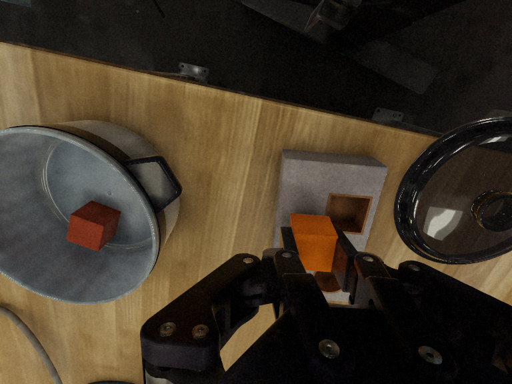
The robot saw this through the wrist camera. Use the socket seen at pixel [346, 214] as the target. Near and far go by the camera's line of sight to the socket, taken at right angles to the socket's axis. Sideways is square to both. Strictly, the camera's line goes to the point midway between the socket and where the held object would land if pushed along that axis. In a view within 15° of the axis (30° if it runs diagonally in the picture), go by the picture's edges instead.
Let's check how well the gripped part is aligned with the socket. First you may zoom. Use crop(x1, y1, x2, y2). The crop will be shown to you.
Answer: crop(220, 130, 420, 330)
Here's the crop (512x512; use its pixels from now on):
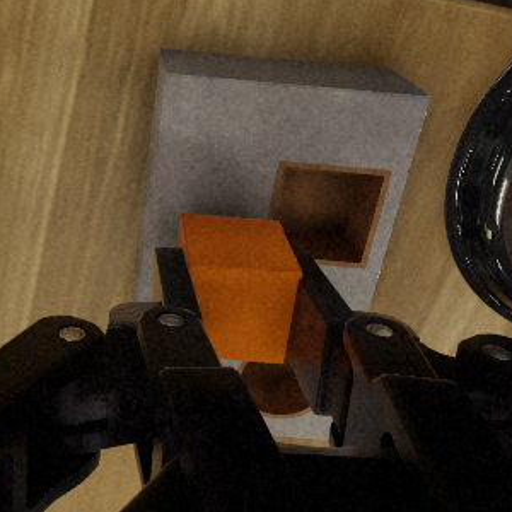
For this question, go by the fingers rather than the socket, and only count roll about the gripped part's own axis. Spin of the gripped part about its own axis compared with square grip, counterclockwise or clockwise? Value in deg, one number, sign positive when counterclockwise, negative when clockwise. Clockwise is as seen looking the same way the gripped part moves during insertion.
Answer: -2
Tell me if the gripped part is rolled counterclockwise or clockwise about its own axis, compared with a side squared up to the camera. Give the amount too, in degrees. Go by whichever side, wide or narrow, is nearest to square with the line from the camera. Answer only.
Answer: clockwise, 20°
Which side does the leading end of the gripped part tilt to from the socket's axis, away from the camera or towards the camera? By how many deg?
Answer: 0°
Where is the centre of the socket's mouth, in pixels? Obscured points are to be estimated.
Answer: [323, 216]
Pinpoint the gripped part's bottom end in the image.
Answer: [223, 258]
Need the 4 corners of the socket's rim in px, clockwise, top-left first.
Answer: [284, 166], [384, 175], [360, 263], [265, 254]
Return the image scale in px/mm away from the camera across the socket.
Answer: 3.1
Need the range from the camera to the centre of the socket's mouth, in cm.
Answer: 19.6 cm
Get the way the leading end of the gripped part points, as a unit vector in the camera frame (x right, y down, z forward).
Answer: [0.05, -0.38, 0.92]
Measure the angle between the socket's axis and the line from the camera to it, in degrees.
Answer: 32°
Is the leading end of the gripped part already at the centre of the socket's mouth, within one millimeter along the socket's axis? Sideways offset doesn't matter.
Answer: no
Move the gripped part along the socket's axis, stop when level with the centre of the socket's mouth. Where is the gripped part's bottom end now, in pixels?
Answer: [218, 240]
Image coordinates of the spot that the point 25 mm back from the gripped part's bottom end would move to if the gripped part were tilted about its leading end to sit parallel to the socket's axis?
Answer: [237, 314]
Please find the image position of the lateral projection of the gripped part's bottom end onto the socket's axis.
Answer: [333, 233]
